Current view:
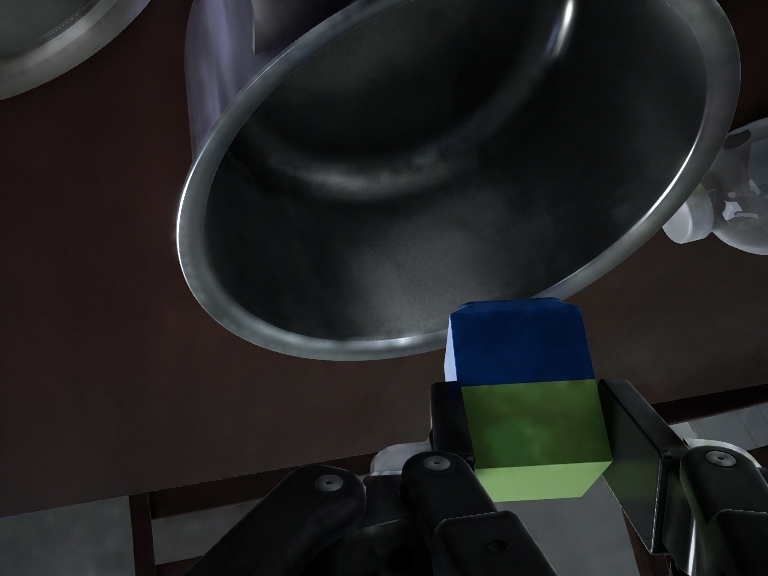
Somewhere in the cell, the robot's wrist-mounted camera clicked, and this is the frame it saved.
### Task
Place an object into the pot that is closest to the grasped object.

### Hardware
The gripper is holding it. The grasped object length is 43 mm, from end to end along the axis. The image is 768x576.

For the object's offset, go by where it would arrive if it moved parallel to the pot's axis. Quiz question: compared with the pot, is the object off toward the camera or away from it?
Away from it
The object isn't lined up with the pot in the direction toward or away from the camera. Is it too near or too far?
Too far
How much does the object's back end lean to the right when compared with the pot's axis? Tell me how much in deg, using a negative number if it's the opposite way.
-13
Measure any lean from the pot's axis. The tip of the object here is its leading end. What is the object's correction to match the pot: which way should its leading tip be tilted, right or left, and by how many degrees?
Left, 13 degrees
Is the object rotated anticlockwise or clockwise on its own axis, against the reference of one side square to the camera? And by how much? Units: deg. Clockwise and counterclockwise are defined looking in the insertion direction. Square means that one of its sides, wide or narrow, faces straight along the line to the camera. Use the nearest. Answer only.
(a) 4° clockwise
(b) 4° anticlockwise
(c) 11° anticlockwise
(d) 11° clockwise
d
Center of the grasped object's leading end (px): (504,322)
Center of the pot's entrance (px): (463,210)
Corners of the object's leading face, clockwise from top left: (456,300), (566,294), (547,342), (450,347)
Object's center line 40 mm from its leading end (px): (527,471)
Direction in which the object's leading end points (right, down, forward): [-0.05, -0.86, 0.50]
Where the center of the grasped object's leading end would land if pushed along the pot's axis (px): (465,233)
